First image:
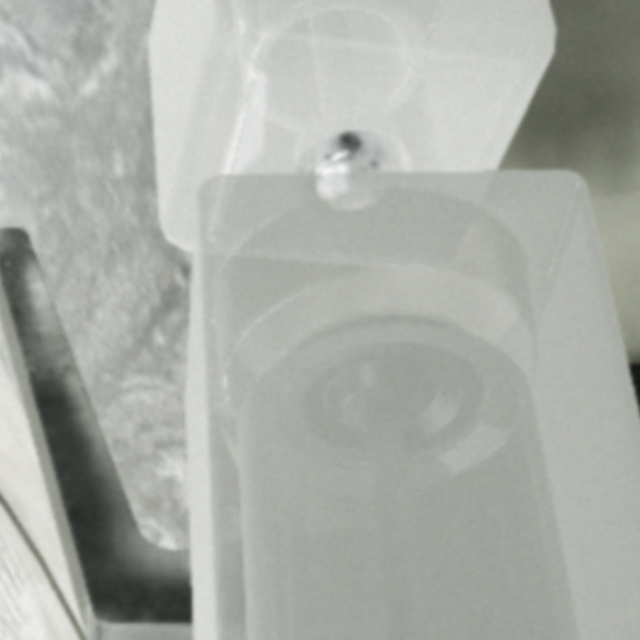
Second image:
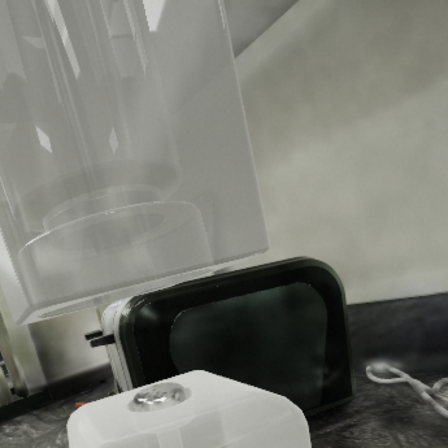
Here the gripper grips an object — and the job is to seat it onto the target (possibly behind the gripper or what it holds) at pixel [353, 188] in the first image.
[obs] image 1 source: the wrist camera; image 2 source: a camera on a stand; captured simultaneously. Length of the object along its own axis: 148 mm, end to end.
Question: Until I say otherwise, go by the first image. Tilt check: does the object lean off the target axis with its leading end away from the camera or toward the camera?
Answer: Away
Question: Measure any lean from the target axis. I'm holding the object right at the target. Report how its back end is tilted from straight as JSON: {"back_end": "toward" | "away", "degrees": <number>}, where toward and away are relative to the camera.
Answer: {"back_end": "toward", "degrees": 2}
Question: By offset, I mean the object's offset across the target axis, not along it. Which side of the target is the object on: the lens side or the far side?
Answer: the lens side
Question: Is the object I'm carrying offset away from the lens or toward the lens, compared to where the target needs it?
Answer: It's offset toward the lens.
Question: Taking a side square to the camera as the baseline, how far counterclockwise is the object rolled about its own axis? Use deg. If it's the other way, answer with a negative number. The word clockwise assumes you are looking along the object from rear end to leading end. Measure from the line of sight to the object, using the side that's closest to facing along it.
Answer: -12
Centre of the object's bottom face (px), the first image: (368, 299)
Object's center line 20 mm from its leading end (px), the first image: (382, 420)
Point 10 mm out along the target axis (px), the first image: (361, 241)
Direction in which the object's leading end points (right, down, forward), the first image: [0.01, -0.84, 0.55]
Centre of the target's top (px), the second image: (156, 386)
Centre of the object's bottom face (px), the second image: (127, 294)
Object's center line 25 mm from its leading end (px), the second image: (93, 177)
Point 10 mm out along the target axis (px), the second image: (146, 345)
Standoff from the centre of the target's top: 22.3 mm
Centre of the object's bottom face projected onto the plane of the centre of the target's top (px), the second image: (150, 386)
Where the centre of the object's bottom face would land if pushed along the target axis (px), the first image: (349, 177)
